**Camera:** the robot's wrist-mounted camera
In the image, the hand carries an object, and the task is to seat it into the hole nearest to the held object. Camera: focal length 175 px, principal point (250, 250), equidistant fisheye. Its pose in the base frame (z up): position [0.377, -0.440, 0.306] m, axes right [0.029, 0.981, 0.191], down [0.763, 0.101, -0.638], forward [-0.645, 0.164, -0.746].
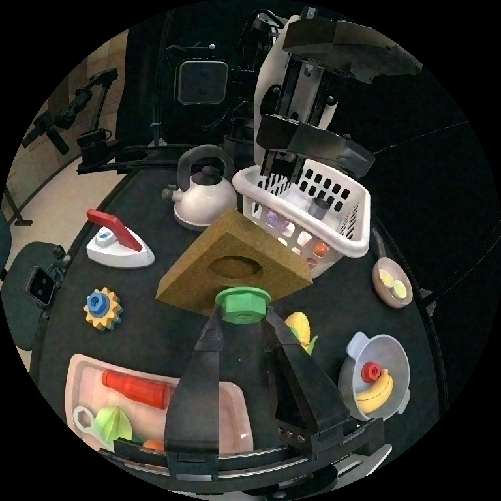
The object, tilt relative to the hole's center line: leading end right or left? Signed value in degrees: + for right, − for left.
-1
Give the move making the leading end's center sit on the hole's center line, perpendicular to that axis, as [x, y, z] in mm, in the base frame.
[0.0, -5.5, -0.1]
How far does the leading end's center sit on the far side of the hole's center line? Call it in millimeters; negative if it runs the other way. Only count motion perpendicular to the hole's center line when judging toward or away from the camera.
1
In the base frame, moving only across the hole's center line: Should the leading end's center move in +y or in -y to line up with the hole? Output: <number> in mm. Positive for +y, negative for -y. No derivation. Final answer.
-5
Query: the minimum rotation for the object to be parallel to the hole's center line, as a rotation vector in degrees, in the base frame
[0, 1, -1]
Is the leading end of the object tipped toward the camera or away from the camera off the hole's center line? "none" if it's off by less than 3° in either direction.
none
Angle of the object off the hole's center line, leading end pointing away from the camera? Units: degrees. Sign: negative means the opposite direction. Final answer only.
1
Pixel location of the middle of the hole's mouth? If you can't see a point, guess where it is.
(234, 273)
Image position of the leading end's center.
(243, 299)
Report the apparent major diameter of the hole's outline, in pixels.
57 px
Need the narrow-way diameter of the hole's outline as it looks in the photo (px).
31 px
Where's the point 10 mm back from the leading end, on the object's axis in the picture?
(243, 314)
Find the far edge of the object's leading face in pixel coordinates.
(242, 309)
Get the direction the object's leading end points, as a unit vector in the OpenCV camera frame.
[-0.05, -0.75, 0.66]
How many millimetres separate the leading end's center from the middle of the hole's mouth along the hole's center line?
19 mm
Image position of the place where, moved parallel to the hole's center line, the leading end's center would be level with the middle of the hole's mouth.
(242, 274)
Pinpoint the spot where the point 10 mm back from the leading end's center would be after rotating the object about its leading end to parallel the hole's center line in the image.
(243, 314)
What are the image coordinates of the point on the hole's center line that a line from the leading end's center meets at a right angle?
(234, 299)
